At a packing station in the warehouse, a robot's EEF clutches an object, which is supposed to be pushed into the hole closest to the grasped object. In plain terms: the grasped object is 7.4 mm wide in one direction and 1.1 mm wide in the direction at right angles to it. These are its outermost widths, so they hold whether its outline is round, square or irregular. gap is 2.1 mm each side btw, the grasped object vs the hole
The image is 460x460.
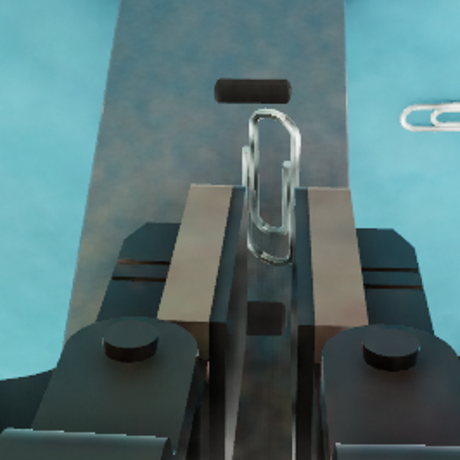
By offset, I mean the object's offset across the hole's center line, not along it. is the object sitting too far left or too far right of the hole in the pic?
too far right

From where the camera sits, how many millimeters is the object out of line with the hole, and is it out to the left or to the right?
3.9 mm, to the right

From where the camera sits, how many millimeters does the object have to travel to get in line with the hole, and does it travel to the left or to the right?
3.9 mm, to the left

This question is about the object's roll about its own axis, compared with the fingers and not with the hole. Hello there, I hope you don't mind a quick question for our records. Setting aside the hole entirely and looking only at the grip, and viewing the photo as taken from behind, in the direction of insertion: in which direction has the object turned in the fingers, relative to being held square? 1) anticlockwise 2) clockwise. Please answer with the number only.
2

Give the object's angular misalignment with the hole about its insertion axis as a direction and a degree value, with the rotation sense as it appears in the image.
clockwise 24 deg

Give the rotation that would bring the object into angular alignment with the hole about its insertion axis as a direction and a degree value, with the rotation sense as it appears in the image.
anticlockwise 24 deg

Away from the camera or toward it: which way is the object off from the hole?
away

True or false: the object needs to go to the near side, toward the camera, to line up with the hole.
True

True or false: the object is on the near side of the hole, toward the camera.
False
